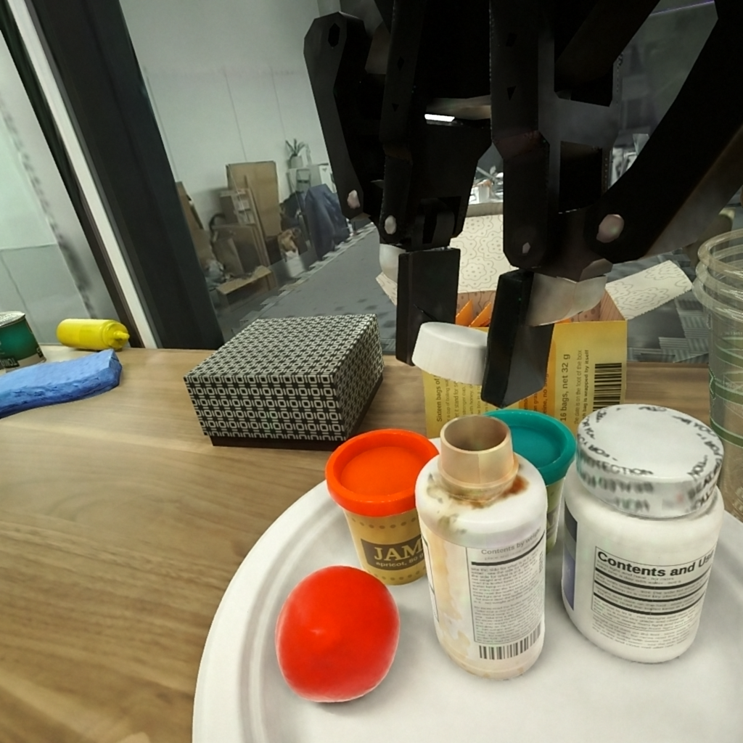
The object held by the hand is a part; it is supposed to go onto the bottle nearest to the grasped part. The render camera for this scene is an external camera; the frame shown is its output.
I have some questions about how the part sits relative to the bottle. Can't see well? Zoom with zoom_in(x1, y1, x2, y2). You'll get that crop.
zoom_in(370, 290, 570, 490)
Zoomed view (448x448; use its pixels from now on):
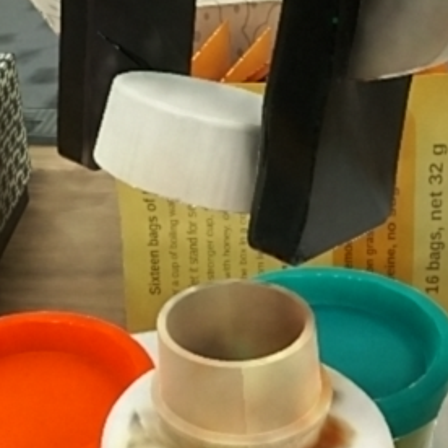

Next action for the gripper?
Swing the part's rear end 18° left and 12° towards the camera, pivoting on its bottom. Shift the part 0.004 m right and 0.005 m towards the camera. Then guide it straight on.

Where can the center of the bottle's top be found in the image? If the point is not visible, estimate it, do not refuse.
(234, 318)

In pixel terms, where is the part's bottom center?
(191, 178)

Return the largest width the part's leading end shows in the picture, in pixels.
204 px

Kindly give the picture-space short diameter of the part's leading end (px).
52 px

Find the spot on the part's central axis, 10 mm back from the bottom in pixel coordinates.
(210, 107)

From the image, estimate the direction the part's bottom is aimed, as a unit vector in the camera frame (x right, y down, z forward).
[-0.19, 0.94, 0.30]

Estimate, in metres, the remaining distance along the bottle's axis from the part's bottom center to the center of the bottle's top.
0.020 m

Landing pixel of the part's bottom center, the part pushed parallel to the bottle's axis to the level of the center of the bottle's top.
(200, 300)
